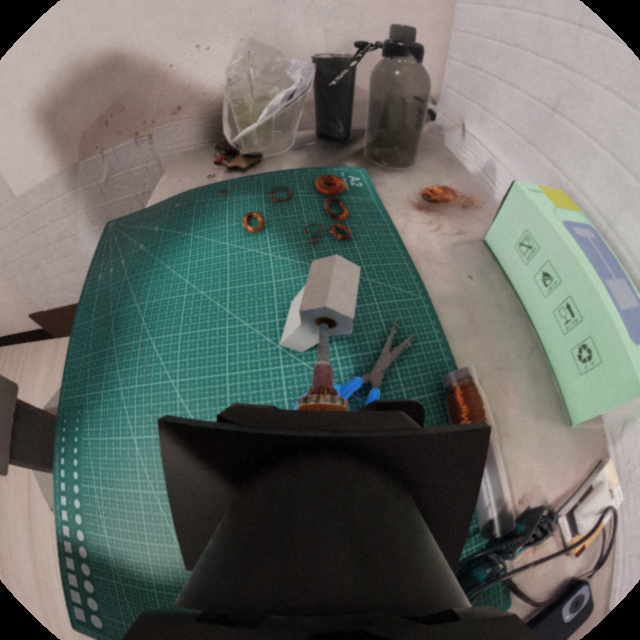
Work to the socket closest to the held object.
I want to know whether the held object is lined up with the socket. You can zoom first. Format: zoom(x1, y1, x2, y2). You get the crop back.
zoom(260, 270, 380, 390)
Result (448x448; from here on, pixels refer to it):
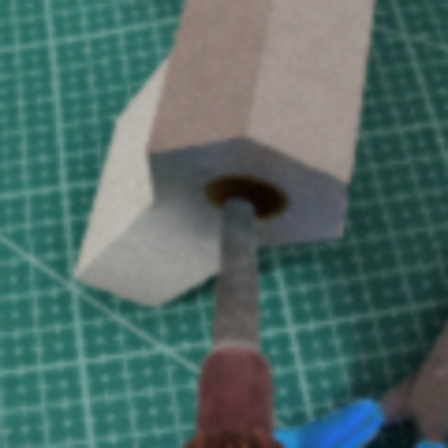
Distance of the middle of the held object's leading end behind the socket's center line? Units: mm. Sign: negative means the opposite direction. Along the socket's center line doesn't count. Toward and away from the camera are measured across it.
-5.6
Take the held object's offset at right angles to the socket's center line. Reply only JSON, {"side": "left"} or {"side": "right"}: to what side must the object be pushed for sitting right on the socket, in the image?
{"side": "right"}
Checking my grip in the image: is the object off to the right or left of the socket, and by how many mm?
Left, 1.3 mm
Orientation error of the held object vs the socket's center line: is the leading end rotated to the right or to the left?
Left
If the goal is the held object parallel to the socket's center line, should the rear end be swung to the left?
Yes
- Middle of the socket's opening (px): (246, 198)
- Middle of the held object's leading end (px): (238, 205)
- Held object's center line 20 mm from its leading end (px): (236, 302)
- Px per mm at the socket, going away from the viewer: 2.5
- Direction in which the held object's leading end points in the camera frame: [0.02, -0.87, 0.50]
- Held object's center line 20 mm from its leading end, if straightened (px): (218, 300)
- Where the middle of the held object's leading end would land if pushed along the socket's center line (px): (243, 182)
